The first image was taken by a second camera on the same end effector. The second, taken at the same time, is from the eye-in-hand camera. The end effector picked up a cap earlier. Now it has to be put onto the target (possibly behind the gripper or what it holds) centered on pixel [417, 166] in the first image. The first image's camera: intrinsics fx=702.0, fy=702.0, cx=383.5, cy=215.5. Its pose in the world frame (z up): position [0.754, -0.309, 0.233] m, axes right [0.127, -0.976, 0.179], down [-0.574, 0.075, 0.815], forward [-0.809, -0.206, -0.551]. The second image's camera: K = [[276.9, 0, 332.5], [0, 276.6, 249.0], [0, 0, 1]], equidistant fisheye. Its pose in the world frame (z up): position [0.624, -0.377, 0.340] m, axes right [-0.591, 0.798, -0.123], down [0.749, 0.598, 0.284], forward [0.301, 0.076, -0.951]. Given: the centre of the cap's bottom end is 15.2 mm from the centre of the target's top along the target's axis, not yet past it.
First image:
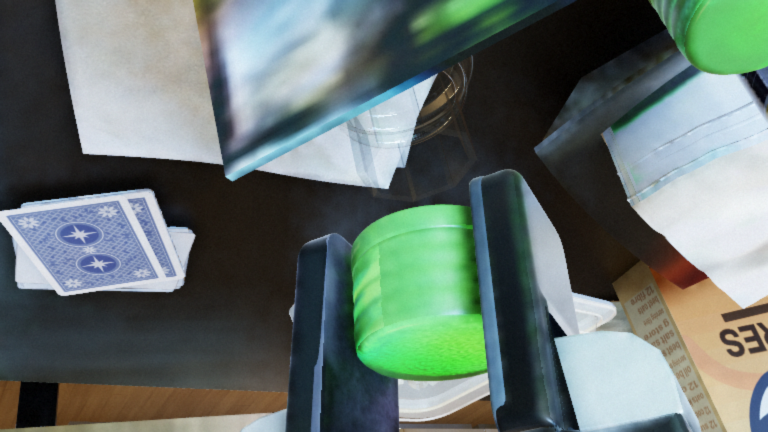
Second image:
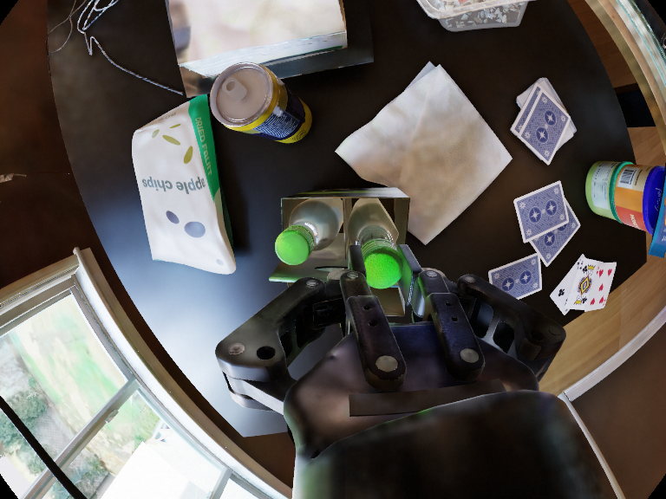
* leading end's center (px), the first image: [432, 248]
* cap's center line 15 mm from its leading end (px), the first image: [441, 337]
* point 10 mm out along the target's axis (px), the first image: [430, 214]
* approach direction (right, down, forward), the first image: [-0.18, -0.82, 0.55]
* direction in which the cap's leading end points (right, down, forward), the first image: [-0.05, -0.84, 0.54]
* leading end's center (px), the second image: [377, 258]
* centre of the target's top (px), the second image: [374, 252]
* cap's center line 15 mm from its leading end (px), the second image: [382, 267]
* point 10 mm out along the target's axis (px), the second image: [375, 257]
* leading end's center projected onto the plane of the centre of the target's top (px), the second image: [377, 251]
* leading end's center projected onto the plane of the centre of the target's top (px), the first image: [413, 172]
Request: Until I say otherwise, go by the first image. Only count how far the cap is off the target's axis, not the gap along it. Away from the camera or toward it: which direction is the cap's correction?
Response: Toward the camera.
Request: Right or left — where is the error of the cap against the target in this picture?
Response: Left
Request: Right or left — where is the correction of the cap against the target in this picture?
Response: Right
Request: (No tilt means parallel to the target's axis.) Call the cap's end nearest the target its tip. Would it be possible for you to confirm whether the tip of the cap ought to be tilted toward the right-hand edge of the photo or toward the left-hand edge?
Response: It ought to be tilted toward the left-hand edge.
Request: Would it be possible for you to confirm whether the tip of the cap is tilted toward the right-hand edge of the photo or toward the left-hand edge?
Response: It is tilted toward the right-hand edge.
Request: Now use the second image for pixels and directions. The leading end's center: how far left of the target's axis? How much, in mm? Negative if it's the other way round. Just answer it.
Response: -1.6
